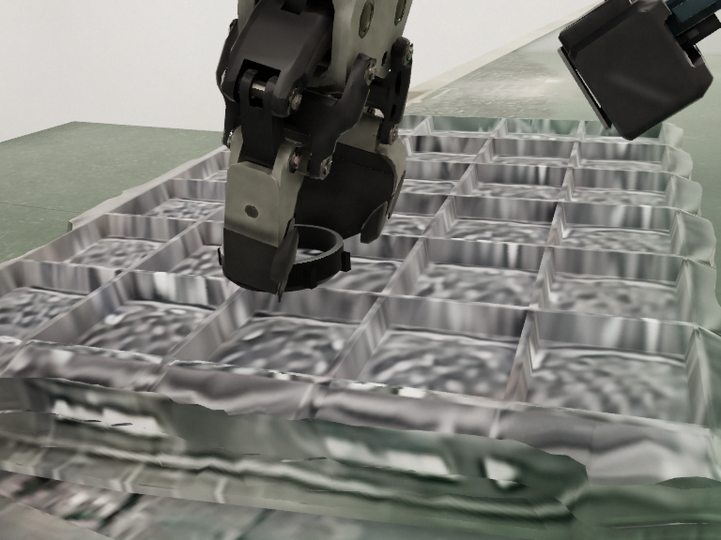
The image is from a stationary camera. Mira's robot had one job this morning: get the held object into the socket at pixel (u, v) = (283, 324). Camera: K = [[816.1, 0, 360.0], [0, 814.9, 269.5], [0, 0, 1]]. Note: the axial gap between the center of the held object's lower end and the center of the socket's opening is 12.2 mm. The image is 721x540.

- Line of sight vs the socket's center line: 64 degrees
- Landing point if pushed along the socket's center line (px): [286, 300]
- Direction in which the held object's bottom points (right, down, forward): [0.04, 0.93, 0.36]

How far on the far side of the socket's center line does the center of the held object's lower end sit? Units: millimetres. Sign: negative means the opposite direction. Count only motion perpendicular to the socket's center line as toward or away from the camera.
21.4

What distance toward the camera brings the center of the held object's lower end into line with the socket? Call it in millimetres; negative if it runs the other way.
21.4
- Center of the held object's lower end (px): [284, 272]
